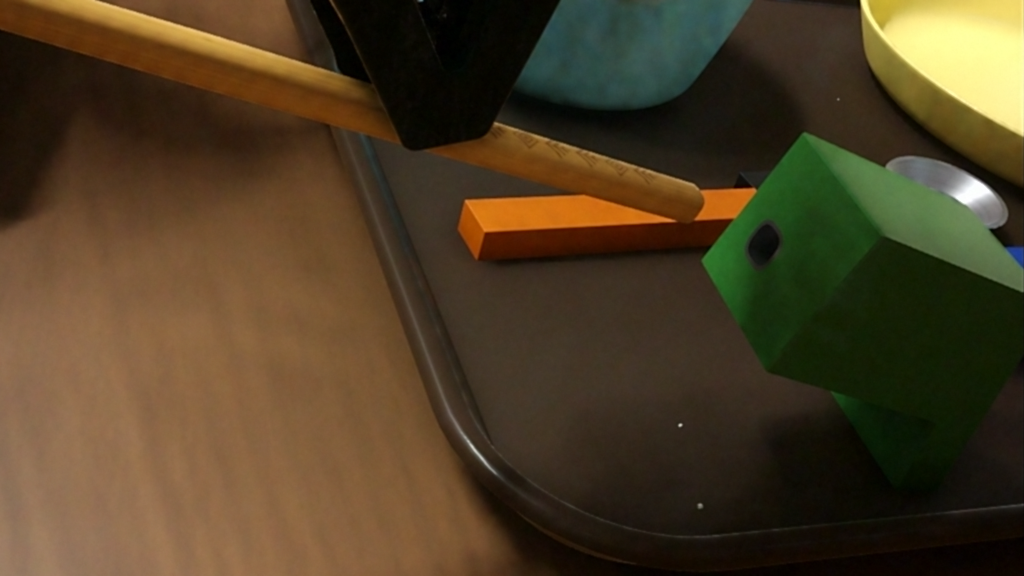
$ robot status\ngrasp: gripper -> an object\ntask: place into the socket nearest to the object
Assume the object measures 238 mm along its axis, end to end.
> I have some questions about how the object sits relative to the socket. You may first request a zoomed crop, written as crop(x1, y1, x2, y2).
crop(530, 80, 840, 390)
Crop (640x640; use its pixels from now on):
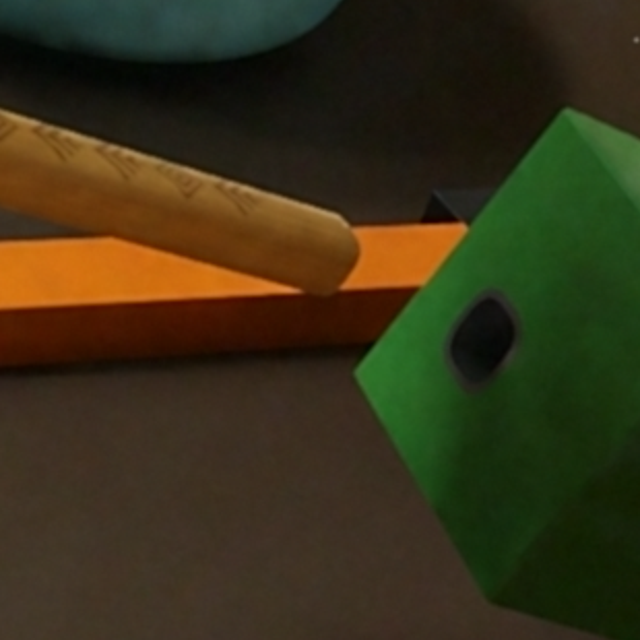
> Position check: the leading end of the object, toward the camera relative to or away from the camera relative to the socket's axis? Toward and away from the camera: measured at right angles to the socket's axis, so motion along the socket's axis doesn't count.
Toward
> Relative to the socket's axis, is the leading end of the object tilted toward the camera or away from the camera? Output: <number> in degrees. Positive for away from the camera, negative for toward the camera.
6.1
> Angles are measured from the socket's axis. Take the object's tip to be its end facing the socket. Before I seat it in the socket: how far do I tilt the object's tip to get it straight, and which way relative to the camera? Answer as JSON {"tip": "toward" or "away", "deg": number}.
{"tip": "toward", "deg": 6.1}
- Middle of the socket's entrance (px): (482, 340)
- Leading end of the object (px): (335, 257)
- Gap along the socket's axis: 21.5 mm
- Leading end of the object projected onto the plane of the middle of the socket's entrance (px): (501, 320)
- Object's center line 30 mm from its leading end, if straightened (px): (76, 159)
